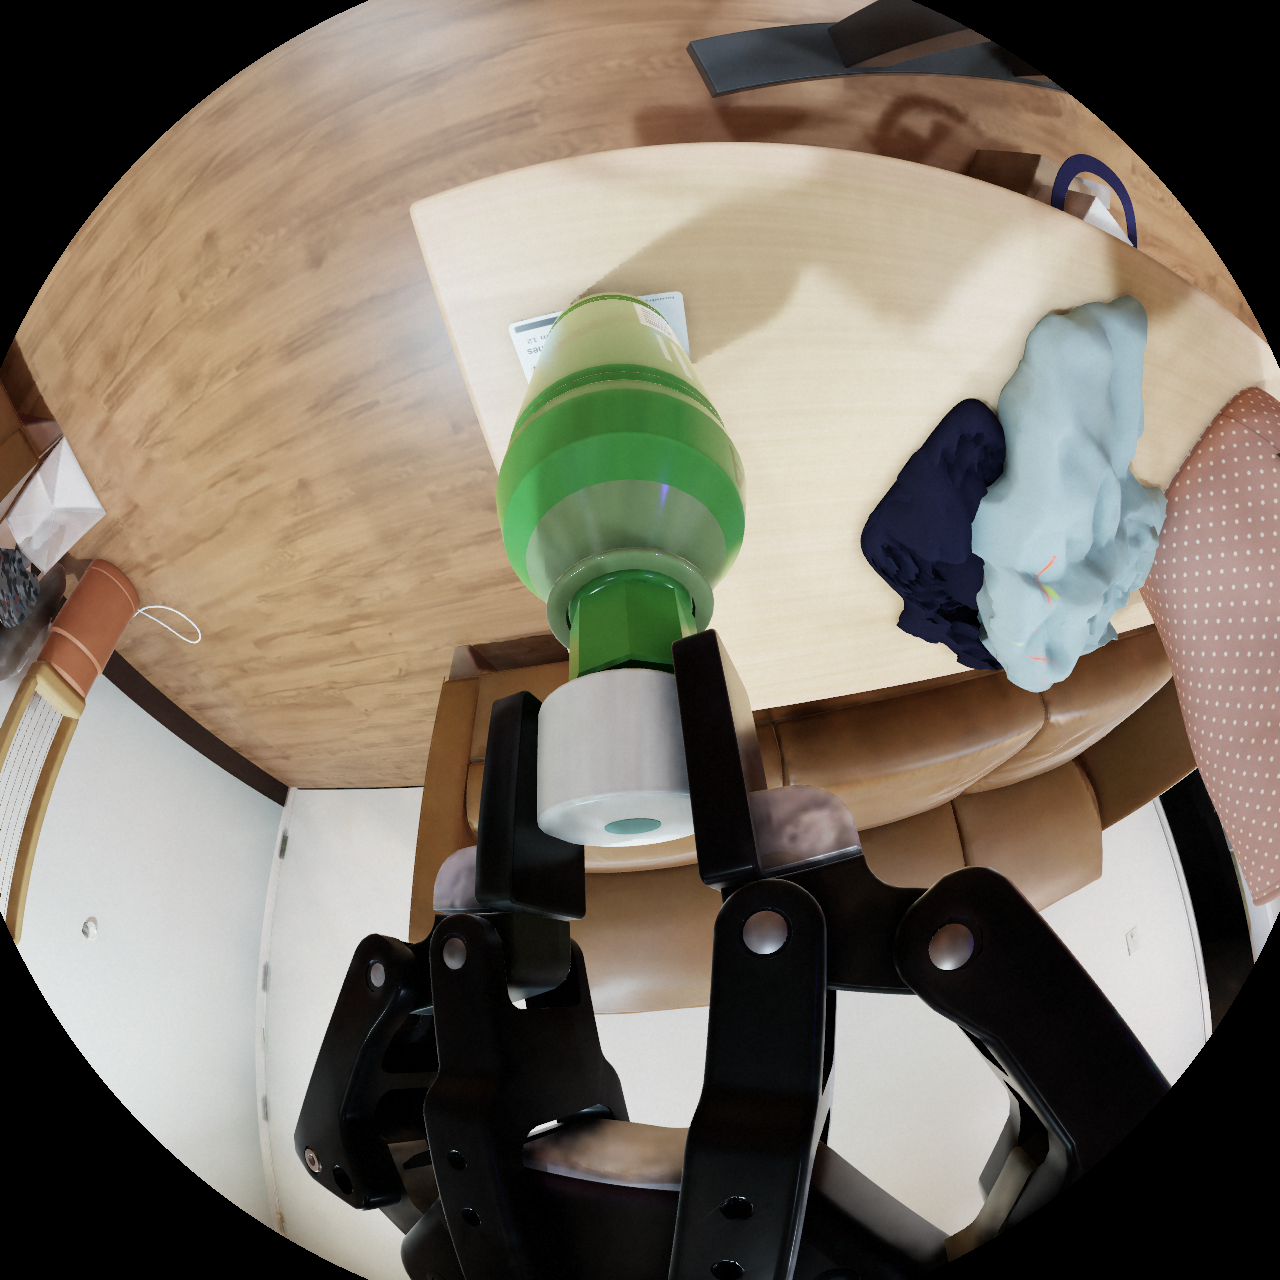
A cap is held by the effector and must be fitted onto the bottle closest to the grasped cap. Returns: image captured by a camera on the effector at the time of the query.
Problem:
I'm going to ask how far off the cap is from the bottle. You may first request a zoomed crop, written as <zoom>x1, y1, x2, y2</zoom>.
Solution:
<zoom>410, 560, 740, 890</zoom>
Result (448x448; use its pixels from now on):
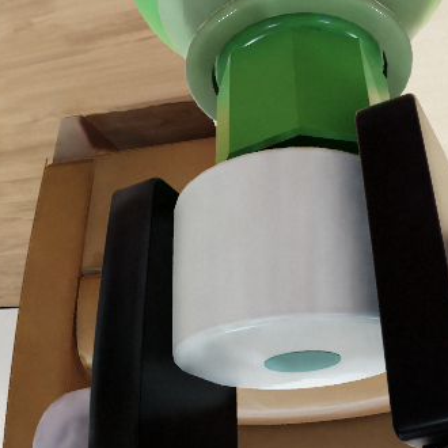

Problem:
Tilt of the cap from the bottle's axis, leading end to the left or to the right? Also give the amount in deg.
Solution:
0.8° left

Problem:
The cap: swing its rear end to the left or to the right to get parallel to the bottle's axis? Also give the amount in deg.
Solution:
0.8° left

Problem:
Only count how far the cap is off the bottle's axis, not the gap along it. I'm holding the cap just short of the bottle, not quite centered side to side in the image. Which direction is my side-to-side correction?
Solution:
Rightward.

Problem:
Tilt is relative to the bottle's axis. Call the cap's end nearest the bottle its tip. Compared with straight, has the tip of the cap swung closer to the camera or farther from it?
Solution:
closer

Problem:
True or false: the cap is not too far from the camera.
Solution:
False

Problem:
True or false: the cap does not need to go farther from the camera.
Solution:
True
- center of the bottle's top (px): (308, 184)
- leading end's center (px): (289, 209)
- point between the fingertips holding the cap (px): (285, 183)
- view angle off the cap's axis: 61.2°
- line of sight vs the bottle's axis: 57.5°
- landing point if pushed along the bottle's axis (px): (289, 194)
